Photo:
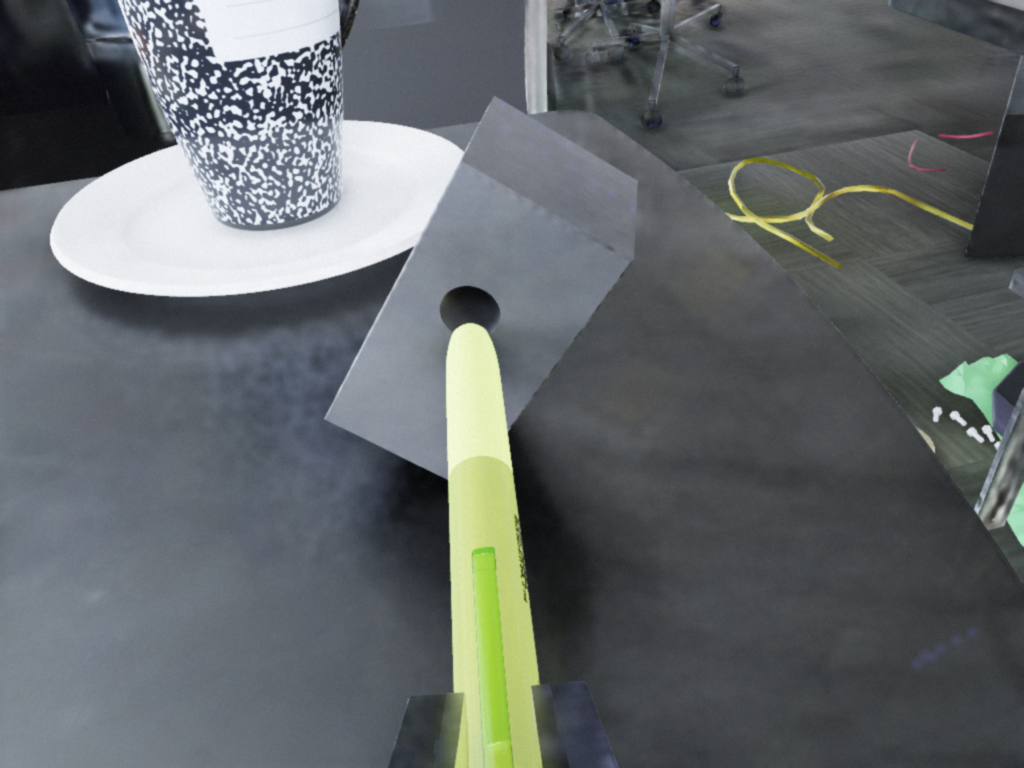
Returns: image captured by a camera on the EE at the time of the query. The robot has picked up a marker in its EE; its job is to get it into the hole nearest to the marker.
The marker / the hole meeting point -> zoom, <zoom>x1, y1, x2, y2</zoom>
<zoom>340, 250, 560, 470</zoom>
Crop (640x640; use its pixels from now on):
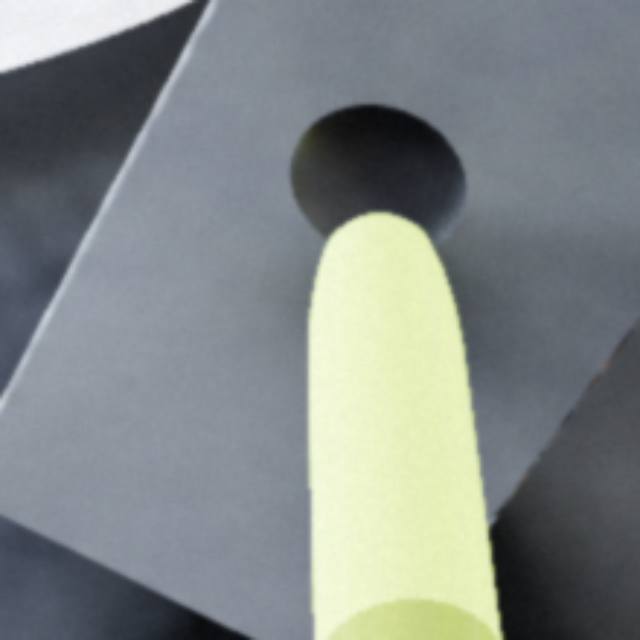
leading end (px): x=378, y=254
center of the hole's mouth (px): x=378, y=183
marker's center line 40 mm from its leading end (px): x=401, y=563
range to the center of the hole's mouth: 20.0 cm
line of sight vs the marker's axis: 32.2°
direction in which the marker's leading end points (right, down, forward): [-0.08, -0.58, 0.81]
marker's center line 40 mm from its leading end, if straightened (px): x=274, y=565
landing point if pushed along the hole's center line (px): x=382, y=240
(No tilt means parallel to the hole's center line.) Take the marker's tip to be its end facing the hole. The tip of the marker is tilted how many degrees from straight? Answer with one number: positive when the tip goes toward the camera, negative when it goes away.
-4.3°
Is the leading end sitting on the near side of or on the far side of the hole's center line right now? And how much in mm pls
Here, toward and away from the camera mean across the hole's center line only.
far side, 5 mm
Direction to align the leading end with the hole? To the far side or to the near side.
near side
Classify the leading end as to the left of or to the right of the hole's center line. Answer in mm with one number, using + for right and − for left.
2
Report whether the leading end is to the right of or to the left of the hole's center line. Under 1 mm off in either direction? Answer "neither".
right
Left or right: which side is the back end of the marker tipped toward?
Right
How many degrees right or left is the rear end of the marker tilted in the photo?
11.8° right.
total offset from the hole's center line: 6 mm
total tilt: 12.6°
